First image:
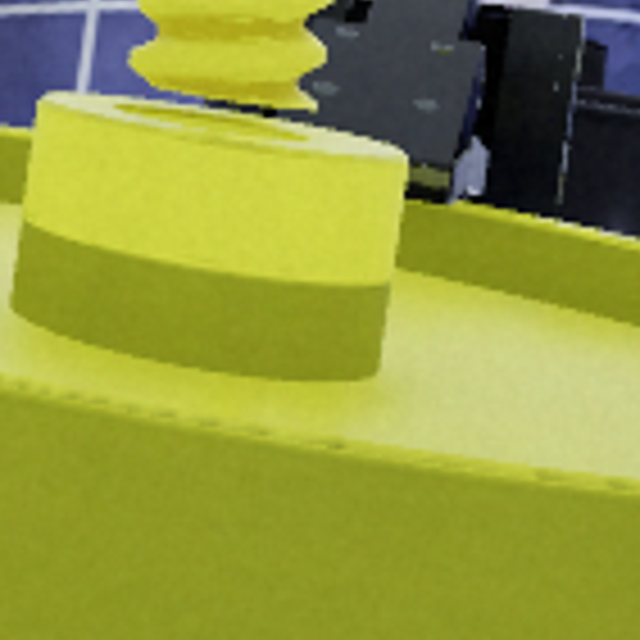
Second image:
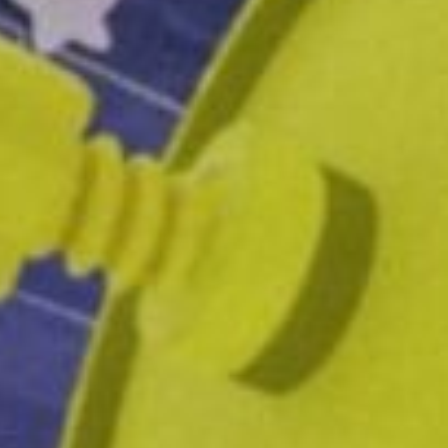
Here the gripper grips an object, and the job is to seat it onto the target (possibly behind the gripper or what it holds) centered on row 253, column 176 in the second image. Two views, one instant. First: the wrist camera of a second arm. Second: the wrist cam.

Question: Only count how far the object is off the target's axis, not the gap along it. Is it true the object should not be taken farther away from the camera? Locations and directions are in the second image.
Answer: Yes
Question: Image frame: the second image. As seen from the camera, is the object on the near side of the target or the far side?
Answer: far
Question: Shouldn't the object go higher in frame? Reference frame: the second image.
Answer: No
